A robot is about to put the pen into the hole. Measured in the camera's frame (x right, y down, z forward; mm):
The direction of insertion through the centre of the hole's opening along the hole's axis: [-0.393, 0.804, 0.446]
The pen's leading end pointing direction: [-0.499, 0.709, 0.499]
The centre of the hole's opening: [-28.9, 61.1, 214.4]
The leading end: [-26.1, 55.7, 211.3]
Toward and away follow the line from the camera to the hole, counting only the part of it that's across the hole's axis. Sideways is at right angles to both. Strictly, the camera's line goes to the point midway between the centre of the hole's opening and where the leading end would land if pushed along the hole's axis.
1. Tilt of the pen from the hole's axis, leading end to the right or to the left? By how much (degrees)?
Left, 8 degrees
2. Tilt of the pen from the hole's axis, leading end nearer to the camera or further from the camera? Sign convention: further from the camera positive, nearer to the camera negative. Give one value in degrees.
4
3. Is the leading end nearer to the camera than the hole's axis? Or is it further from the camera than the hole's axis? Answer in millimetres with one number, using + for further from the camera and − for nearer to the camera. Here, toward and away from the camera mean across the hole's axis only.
0.0
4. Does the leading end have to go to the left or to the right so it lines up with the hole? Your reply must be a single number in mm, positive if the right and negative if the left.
-0.1
